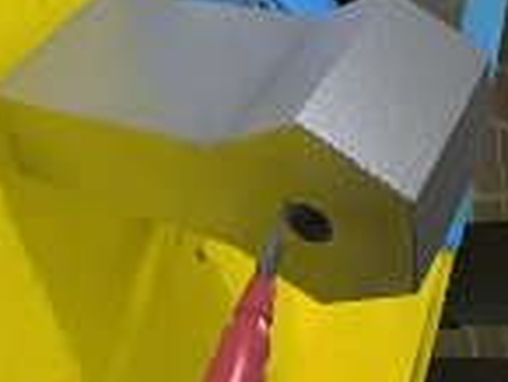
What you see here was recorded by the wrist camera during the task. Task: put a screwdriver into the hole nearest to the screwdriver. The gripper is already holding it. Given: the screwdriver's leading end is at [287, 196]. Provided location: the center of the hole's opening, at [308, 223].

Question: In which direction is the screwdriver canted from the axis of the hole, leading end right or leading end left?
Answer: left
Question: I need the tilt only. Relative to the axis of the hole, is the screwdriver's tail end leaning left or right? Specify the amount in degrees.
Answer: 15° right
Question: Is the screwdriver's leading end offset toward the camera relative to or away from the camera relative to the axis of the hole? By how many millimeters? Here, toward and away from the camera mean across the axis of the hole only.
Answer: 7 mm toward
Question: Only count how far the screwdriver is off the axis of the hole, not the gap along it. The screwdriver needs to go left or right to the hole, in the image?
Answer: Right
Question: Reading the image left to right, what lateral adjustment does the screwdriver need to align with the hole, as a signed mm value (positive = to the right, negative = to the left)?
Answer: +6 mm
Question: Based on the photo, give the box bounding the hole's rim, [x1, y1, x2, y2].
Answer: [284, 203, 333, 243]
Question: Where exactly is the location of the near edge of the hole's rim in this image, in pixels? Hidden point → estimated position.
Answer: [317, 209]
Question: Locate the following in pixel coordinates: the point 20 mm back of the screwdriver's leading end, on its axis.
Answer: [262, 284]
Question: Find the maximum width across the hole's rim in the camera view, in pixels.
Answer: 54
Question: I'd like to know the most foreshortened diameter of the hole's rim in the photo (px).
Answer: 32
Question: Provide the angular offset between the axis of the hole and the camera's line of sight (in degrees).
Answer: 54
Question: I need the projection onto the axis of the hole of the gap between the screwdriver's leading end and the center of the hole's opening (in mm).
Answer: 3
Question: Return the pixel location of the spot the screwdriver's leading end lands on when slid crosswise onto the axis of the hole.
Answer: [302, 232]
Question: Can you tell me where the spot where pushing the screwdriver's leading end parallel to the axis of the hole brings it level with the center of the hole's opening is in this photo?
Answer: [293, 187]
